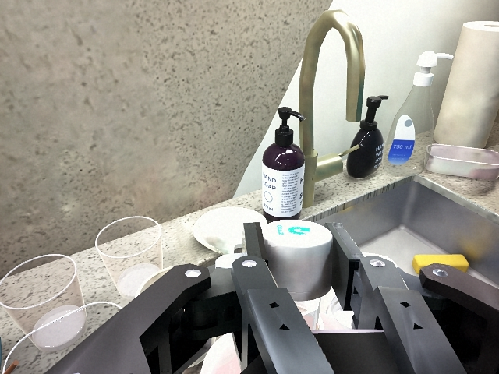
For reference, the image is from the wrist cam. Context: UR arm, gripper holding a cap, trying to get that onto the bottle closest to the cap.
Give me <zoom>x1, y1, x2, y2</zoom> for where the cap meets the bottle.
<zoom>220, 220, 350, 350</zoom>
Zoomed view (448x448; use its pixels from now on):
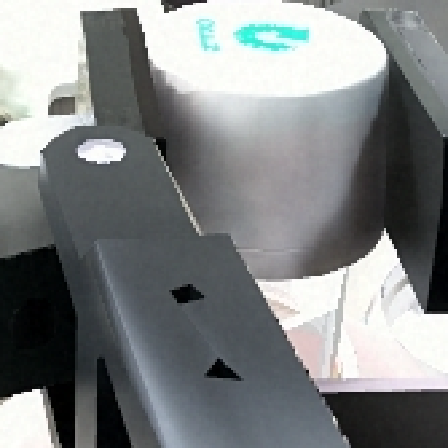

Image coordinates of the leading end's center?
(253, 210)

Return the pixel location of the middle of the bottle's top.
(248, 252)

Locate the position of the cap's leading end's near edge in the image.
(249, 282)

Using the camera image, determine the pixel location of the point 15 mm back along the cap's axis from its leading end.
(260, 102)

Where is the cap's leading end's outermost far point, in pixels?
(256, 150)

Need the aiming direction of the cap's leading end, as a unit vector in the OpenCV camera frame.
[-0.03, 0.96, 0.27]

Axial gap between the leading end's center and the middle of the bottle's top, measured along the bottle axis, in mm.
8.5 mm

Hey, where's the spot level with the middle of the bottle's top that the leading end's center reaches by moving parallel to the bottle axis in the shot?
(250, 256)

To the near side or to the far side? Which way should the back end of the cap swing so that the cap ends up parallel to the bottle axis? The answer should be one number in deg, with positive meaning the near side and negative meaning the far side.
17

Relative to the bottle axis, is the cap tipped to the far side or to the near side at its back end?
far side
